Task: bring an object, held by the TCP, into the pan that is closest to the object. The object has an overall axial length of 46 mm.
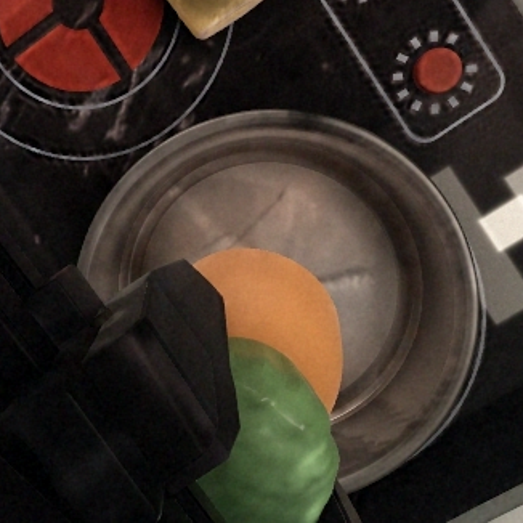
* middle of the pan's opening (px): [270, 317]
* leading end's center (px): [249, 328]
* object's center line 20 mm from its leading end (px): [237, 381]
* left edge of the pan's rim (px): [88, 322]
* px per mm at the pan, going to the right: 4.2
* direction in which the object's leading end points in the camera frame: [0.20, -0.29, 0.94]
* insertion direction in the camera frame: [0.11, -0.11, 0.99]
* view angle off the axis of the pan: 16°
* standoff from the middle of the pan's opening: 12 mm
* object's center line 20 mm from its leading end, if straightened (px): [248, 362]
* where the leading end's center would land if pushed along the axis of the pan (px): [249, 313]
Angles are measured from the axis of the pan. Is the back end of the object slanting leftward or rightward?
It slants leftward.
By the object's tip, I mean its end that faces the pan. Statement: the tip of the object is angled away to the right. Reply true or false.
true
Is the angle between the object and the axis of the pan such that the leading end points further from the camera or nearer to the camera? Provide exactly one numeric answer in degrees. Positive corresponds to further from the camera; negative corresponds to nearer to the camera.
-10
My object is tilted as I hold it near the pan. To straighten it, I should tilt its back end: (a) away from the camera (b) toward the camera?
b
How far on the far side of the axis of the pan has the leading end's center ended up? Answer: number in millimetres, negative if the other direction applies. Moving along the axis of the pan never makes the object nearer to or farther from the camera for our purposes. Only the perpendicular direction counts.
-1
